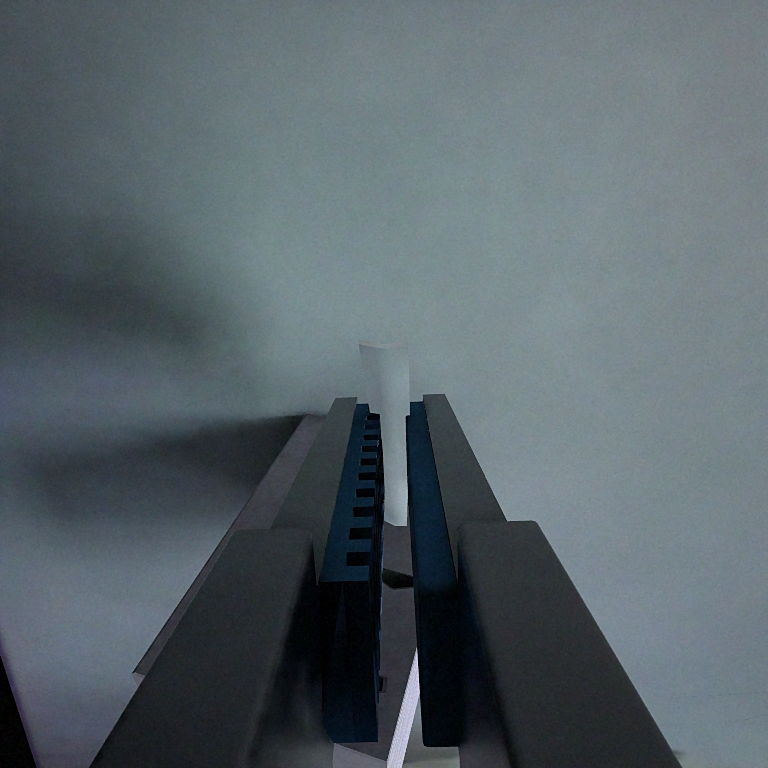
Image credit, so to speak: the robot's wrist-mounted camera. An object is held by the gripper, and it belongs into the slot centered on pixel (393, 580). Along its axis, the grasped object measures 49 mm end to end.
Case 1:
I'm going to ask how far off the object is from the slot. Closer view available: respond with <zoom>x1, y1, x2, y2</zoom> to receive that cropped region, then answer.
<zoom>280, 340, 570, 630</zoom>
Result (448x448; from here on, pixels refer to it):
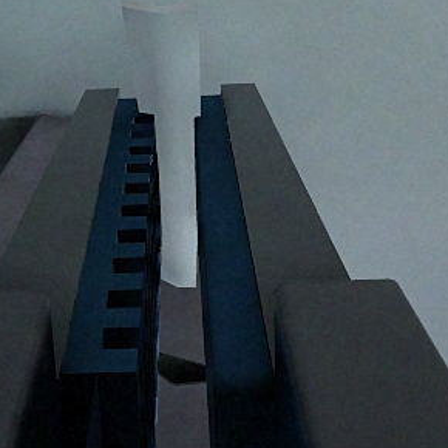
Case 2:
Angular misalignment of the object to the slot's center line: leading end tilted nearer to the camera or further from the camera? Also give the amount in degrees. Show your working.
If it were straight, the object would be seen about 40° from end-on
It's seen about 28° from end-on
Its rear end leans 40 - 28 = 12° nearer to the camera, so its leading end points further from the camera
Final answer: 12° further
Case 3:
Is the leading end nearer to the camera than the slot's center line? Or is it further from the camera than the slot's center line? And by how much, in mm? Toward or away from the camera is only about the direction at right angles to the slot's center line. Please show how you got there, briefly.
Leading end at (177, 281), slot at (176, 370)
Gap along the axis ≈ 7.7 mm
Pushed straight in, it lands at (175, 320)
Its miss has a component of 50.2 px further from the camera
Scale that way ≈ 6.6 px/mm
Offset = 50.2 / 6.6 = 7.6 mm
Final answer: 7.6 mm further
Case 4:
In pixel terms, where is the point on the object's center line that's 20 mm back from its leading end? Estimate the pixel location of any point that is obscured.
(170, 194)
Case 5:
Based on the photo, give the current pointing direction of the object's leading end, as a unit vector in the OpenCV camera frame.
[0.05, 0.66, 0.75]
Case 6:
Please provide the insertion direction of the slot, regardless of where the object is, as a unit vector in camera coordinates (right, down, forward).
[-0.02, 0.81, 0.58]
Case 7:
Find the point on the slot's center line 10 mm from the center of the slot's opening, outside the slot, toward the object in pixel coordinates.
(178, 319)
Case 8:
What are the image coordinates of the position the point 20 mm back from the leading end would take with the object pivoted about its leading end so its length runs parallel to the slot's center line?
(182, 164)
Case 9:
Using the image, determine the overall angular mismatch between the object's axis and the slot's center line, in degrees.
13
